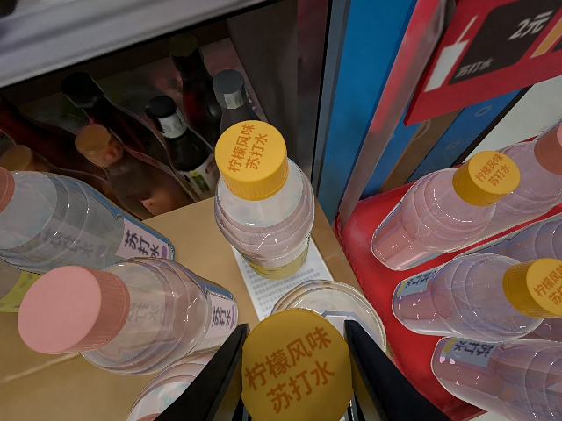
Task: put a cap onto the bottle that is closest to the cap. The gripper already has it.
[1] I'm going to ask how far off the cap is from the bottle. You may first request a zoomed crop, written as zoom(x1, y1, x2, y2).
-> zoom(120, 101, 440, 421)
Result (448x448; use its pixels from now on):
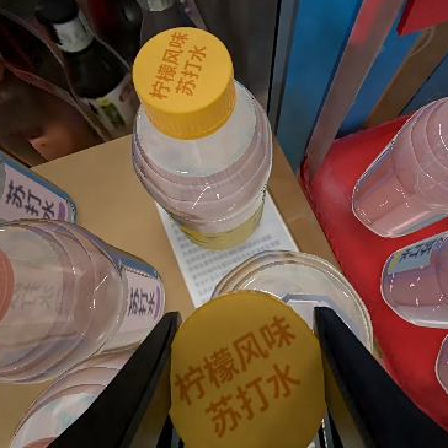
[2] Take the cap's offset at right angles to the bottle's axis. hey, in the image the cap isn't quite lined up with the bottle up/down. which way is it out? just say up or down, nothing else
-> down
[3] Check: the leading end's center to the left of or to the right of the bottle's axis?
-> Left
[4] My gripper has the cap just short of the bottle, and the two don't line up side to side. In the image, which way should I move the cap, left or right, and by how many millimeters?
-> Right, 15 mm
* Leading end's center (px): (246,363)
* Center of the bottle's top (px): (308,348)
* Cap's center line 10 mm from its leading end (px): (245,370)
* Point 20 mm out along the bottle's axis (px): (323,358)
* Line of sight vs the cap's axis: 8 degrees
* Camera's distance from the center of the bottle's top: 11.0 cm
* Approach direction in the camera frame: [0.05, 0.35, 0.94]
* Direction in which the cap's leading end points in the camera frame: [0.06, 0.33, 0.94]
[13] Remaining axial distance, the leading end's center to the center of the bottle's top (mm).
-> Unclear when looking along the axis: probably 0 to 7 mm. A side view would settle it.
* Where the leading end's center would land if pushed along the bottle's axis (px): (246,360)
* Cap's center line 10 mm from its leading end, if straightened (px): (246,369)
